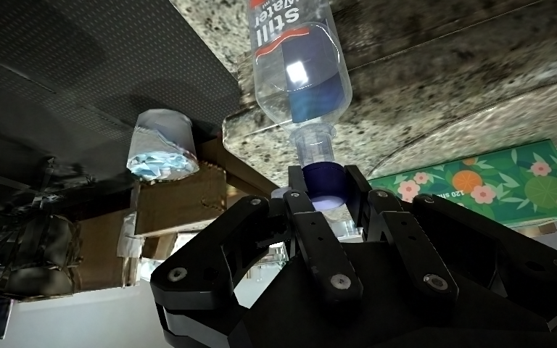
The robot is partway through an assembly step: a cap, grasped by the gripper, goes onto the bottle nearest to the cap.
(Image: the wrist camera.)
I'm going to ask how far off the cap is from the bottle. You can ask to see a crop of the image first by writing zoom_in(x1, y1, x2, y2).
zoom_in(290, 130, 390, 230)
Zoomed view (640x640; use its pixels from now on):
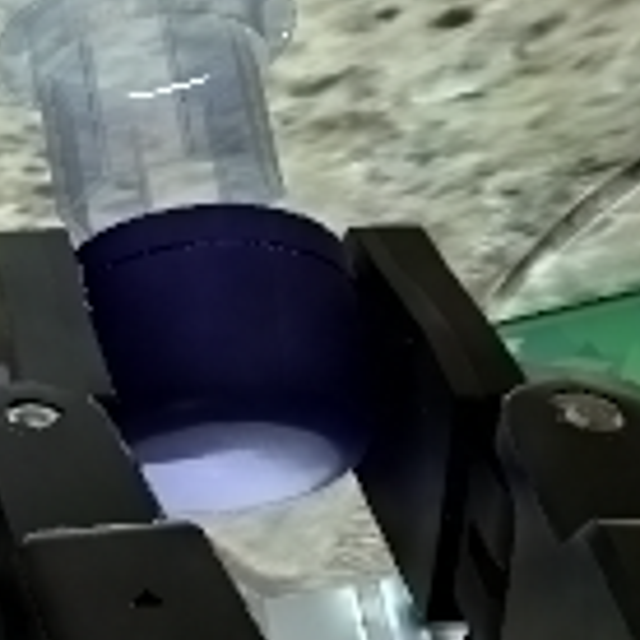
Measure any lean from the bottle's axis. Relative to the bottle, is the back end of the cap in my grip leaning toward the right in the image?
No
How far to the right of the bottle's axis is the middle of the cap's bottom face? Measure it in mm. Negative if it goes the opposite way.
1.6
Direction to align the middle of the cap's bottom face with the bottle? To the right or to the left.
left
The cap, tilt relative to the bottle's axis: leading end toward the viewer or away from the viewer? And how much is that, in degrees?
away, 7.3°
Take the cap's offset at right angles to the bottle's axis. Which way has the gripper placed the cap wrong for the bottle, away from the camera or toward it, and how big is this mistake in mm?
Toward the camera, 2.6 mm.
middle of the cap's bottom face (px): (201, 277)
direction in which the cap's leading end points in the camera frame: [-0.01, -0.88, 0.48]
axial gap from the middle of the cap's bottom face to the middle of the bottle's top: 9.4 mm
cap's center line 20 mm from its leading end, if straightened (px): (237, 470)
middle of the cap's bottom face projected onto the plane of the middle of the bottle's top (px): (185, 192)
